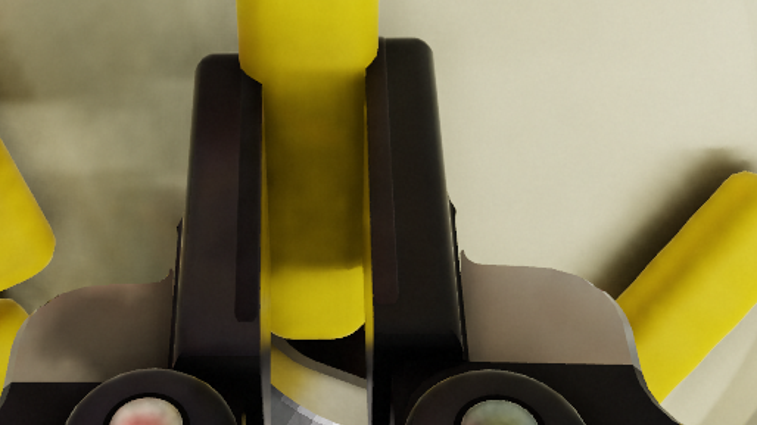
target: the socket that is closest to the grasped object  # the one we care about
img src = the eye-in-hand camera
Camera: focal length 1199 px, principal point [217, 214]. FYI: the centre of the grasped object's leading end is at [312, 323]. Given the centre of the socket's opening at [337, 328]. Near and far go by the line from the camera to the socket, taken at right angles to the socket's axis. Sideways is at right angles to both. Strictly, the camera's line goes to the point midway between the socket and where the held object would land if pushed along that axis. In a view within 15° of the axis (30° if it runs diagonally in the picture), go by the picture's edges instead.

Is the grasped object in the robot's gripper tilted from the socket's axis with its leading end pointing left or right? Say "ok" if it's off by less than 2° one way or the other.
right

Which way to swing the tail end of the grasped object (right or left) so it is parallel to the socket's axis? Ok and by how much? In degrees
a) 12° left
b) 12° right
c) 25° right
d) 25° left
c

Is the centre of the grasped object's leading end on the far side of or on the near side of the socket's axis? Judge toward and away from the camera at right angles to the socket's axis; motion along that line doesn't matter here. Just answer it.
near side

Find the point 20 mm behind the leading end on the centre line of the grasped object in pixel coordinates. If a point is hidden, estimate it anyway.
[310, 171]

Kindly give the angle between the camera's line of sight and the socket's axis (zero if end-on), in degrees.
54

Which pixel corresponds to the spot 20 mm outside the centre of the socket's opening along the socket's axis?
[428, 197]

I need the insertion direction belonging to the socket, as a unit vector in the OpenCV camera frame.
[-0.41, 0.72, 0.56]

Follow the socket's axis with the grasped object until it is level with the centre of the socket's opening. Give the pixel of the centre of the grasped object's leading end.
[305, 334]
